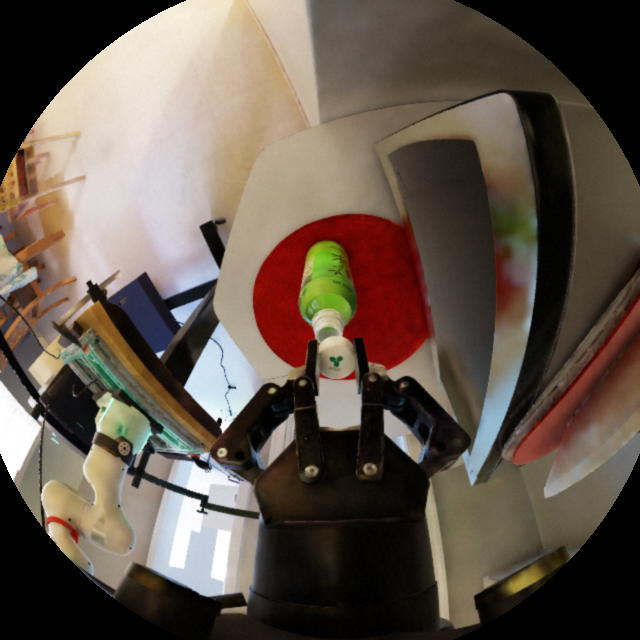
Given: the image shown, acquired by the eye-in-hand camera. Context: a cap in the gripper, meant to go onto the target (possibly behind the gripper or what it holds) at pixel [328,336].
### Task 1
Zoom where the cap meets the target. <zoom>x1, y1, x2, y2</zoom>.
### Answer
<zoom>260, 270, 380, 390</zoom>
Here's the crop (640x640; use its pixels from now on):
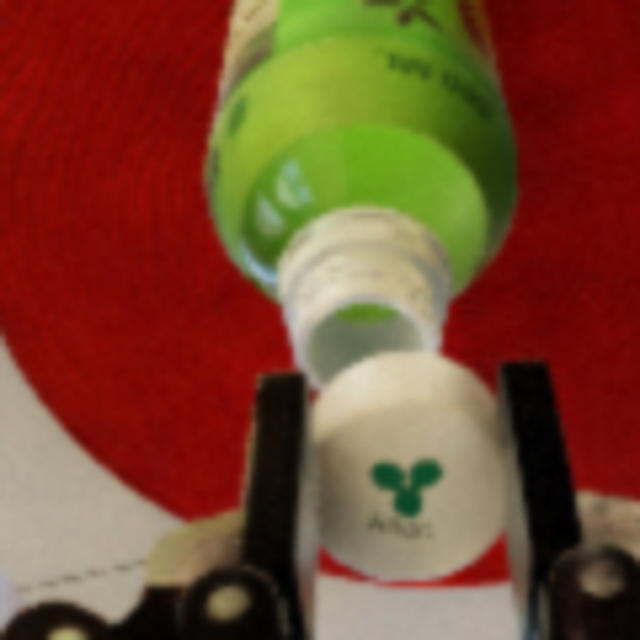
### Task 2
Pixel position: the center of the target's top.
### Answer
[366, 352]
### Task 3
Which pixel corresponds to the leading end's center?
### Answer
[405, 439]
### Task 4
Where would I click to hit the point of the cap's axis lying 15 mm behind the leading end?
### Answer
[407, 488]
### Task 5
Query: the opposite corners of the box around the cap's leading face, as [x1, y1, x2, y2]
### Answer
[306, 348, 504, 524]
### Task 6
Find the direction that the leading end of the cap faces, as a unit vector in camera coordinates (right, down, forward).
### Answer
[0.04, -0.33, 0.94]
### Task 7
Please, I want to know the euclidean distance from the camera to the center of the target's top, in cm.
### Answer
22.0 cm
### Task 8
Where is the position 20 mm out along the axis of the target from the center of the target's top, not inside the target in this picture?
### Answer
[368, 429]
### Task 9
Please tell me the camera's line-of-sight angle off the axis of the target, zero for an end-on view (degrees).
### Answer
39°
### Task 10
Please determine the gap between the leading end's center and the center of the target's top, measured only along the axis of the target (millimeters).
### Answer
30.9 mm
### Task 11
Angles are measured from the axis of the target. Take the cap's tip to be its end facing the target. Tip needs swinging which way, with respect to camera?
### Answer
Toward the camera.
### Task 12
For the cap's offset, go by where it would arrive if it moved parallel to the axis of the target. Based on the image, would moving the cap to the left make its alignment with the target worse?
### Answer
No
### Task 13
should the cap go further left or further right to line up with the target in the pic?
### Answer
further left
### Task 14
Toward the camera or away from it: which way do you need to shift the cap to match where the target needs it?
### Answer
Away
